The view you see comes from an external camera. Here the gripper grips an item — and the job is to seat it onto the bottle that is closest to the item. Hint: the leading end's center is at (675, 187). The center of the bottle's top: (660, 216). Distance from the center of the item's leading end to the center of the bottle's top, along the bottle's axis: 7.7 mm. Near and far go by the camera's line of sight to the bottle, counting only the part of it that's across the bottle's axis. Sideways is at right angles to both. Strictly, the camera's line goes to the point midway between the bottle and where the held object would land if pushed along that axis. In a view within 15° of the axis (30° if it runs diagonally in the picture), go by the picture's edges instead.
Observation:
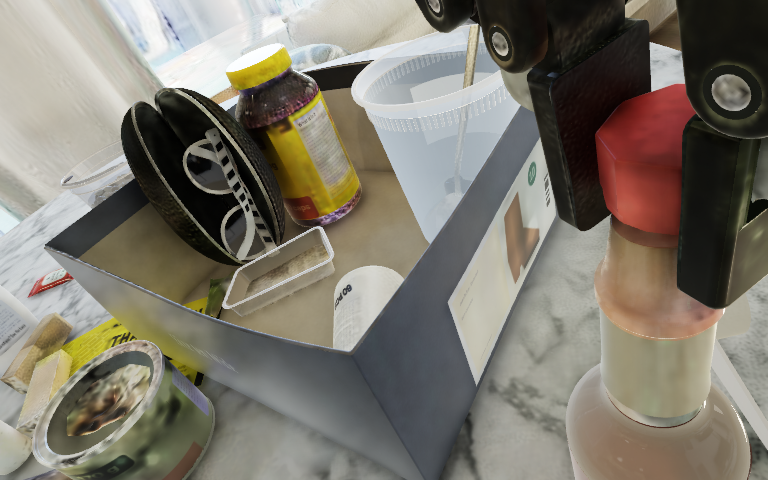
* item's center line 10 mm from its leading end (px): (677, 144)
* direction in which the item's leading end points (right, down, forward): [0.38, 0.68, 0.63]
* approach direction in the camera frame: [0.32, 0.73, 0.60]
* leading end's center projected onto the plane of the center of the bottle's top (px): (673, 219)
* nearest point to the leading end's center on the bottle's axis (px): (662, 185)
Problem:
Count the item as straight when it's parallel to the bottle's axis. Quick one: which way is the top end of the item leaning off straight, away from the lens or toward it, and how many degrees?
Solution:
Toward the lens, 4°
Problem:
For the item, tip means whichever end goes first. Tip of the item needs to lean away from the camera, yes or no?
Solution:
No
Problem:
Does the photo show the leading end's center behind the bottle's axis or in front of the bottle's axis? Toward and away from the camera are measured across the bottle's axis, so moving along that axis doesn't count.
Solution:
in front
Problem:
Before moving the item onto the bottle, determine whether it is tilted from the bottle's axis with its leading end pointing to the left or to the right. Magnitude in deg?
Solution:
2° right
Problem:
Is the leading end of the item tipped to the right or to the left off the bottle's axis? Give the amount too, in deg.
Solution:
2° right
